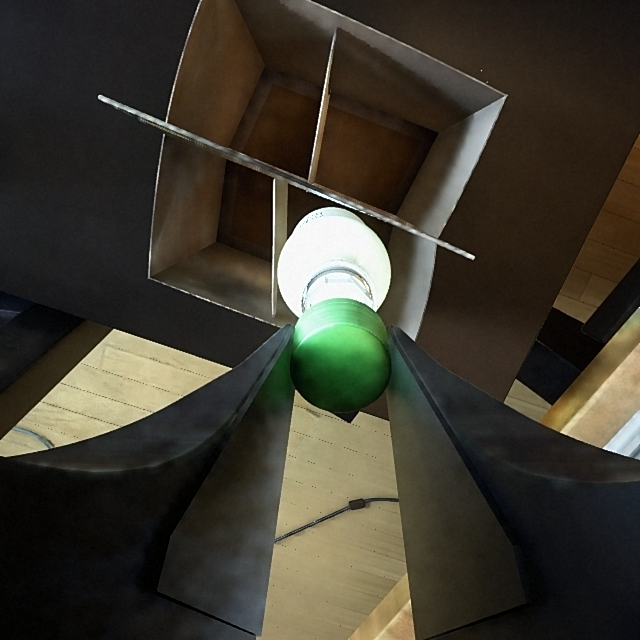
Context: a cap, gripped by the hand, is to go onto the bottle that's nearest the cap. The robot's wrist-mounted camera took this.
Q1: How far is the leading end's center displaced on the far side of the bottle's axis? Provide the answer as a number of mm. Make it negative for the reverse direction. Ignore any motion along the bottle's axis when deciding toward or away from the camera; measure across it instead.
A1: 4.8
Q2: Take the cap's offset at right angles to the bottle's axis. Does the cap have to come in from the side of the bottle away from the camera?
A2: Yes
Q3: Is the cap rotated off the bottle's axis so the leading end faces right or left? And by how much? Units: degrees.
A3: 2° right
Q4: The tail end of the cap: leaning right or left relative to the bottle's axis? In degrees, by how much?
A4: 2° left
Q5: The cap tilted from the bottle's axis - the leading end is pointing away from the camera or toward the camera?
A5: Toward
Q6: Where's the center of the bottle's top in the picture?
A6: [338, 315]
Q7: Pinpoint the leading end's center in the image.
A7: [340, 341]
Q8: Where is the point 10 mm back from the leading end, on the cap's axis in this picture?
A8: [340, 358]
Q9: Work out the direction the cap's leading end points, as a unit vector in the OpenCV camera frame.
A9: [0.02, -0.39, 0.92]
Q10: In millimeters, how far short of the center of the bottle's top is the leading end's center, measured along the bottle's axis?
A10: 9.0 mm
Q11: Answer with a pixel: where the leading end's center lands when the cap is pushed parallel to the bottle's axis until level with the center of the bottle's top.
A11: [339, 331]
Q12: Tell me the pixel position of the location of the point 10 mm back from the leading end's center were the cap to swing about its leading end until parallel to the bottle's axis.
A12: [341, 353]
